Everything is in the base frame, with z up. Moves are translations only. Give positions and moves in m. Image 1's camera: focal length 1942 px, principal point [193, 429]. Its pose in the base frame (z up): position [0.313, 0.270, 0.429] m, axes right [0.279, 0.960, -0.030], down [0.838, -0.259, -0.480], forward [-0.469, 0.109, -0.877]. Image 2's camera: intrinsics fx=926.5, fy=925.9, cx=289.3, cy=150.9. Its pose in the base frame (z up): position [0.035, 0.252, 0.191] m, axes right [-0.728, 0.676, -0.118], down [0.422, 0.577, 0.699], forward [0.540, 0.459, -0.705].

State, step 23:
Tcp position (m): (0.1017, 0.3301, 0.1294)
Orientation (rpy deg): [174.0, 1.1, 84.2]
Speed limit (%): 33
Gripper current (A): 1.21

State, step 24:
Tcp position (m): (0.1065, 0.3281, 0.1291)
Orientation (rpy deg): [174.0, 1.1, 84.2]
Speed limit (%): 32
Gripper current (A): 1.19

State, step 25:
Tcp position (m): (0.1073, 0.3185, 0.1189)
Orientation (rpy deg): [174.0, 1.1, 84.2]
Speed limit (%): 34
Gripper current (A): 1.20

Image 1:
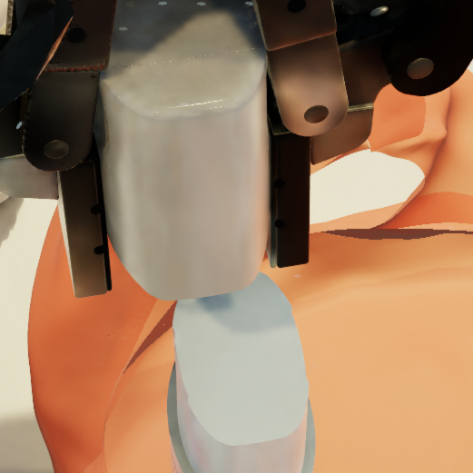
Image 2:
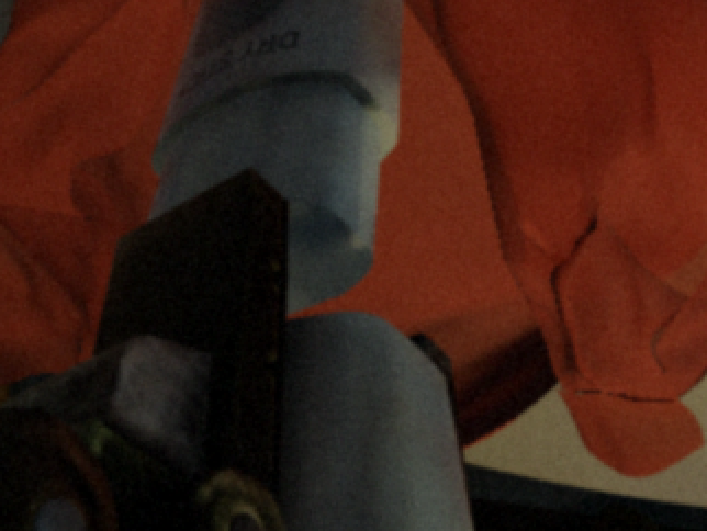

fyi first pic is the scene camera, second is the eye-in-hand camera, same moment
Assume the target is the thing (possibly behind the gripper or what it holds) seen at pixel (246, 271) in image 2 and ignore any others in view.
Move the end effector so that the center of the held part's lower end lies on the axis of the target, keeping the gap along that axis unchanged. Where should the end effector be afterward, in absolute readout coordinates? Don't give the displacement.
(0.1217, 0.3245, 0.1189)
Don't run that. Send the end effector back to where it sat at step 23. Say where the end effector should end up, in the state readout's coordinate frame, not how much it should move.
(0.1017, 0.3301, 0.1294)
